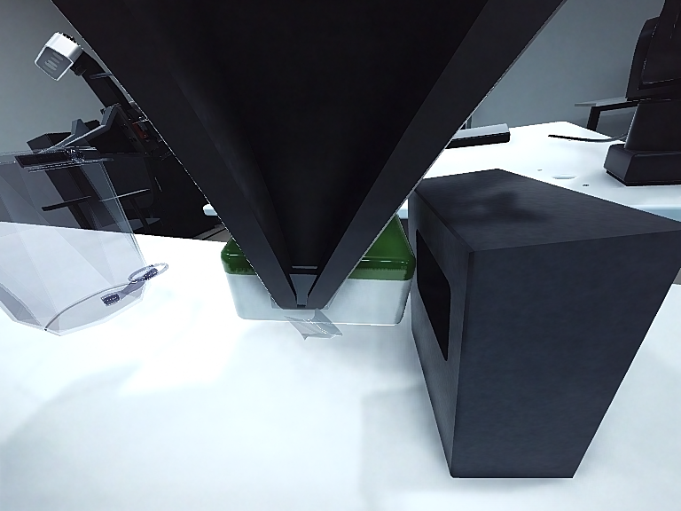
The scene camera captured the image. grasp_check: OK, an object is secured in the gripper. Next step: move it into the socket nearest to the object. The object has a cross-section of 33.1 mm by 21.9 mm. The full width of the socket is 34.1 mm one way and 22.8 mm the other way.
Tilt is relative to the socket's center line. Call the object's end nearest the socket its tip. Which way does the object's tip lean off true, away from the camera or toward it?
Away
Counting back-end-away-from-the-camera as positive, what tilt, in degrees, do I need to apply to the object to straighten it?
8 degrees
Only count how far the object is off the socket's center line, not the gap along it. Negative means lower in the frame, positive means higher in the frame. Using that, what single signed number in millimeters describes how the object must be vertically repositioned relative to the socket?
-9 mm
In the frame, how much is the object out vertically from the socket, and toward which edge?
9 mm, toward the top edge
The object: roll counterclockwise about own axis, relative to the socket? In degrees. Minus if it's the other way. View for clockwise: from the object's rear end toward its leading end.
-8
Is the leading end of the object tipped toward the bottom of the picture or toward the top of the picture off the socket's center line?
down
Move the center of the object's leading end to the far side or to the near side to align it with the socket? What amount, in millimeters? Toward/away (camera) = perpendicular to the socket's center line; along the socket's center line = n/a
near side, 1 mm
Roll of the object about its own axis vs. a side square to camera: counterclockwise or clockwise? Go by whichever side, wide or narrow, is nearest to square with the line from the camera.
clockwise
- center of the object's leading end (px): (399, 259)
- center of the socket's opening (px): (429, 286)
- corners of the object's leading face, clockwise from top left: (396, 202), (420, 261), (403, 327), (386, 257)
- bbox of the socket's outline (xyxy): [416, 226, 451, 366]
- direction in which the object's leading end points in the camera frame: [1.00, 0.04, 0.01]
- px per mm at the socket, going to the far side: 0.8
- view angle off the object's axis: 77°
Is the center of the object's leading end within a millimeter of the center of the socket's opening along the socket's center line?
no
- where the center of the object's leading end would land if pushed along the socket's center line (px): (424, 256)
